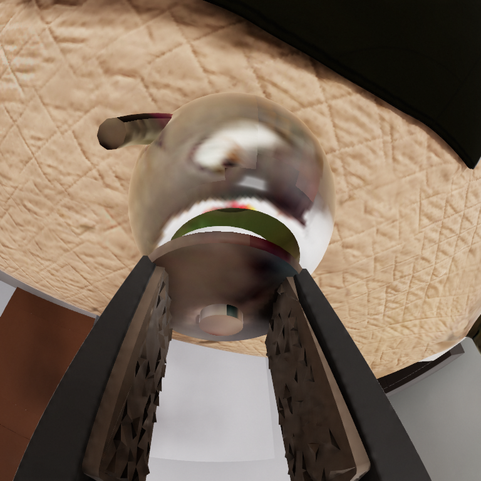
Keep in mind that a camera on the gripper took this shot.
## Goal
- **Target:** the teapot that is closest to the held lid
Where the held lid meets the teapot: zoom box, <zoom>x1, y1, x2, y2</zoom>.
<zoom>80, 110, 360, 390</zoom>
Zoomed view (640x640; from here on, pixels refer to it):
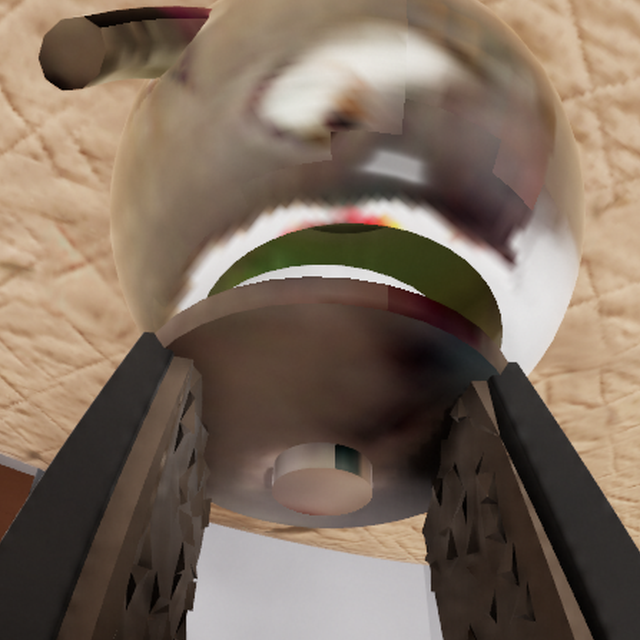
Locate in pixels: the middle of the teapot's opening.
[350, 354]
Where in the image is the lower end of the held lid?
[326, 374]
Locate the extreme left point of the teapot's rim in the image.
[198, 353]
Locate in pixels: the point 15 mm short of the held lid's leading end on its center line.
[322, 474]
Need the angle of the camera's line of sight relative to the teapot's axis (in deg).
45°
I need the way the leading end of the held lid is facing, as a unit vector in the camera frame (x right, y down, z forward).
[-0.02, -0.65, 0.76]
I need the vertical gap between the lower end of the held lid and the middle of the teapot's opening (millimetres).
1.6 mm
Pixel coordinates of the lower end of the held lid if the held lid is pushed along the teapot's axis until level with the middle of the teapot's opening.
[326, 365]
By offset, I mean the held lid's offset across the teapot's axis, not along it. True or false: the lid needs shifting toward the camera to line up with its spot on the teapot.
True
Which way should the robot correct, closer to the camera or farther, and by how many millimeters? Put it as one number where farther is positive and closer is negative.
-1.9 mm
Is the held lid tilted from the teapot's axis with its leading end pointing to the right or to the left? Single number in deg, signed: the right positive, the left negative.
1
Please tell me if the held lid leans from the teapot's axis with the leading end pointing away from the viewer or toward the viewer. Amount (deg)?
Toward, 1°
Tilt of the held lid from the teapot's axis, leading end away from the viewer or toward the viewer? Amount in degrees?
Toward, 1°
